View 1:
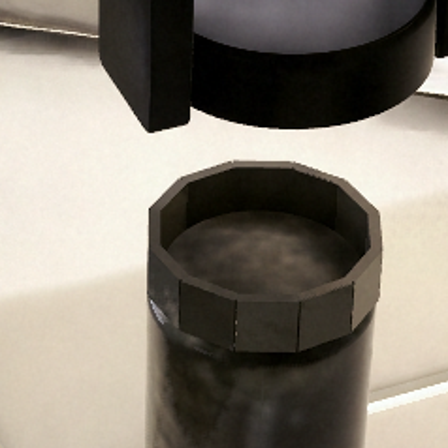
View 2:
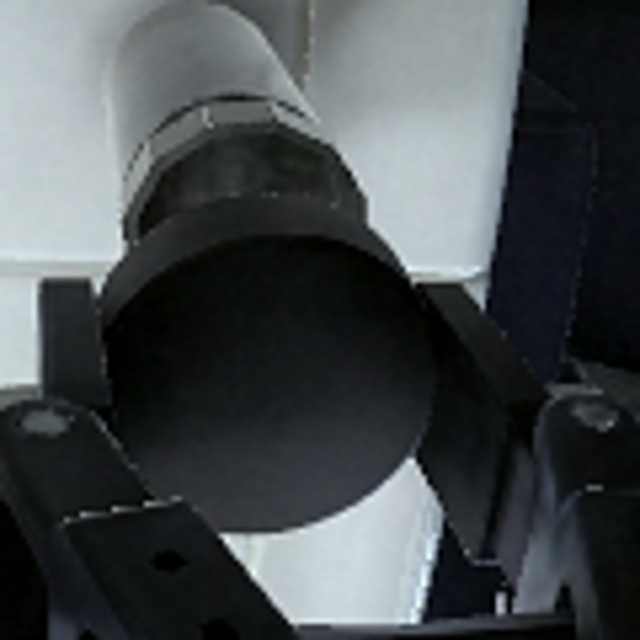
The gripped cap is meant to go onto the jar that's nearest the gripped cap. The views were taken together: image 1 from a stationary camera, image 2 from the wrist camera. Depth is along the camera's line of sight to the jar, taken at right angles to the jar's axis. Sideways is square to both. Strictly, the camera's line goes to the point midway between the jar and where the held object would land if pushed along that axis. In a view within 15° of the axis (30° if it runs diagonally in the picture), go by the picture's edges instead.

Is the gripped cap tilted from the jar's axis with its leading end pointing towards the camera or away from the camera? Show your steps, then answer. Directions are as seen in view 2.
If it were straight, the gripped cap would be seen about 29° from end-on
It's seen about 33° from end-on
Its tail end leans 33 - 29 = 4° away from the camera, so its leading end points towards the camera
Final answer: Towards
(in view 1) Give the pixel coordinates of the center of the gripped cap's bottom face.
[291, 53]
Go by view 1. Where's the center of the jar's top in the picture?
[264, 227]
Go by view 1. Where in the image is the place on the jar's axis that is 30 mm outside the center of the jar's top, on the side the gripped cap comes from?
[272, 79]
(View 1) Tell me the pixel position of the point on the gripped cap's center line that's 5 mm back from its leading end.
[291, 26]
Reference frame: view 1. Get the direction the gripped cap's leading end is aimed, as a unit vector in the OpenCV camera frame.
[0.01, 0.80, 0.60]
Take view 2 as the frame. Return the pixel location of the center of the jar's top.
[247, 239]
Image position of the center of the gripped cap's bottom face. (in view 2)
[253, 346]
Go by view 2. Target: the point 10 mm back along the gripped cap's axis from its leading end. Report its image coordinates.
[265, 387]
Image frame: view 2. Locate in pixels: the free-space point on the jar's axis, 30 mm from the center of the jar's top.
[278, 326]
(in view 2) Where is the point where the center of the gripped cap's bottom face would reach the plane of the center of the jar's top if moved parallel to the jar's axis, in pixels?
[223, 247]
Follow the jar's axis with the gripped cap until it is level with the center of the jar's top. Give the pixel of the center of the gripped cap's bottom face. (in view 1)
[281, 217]
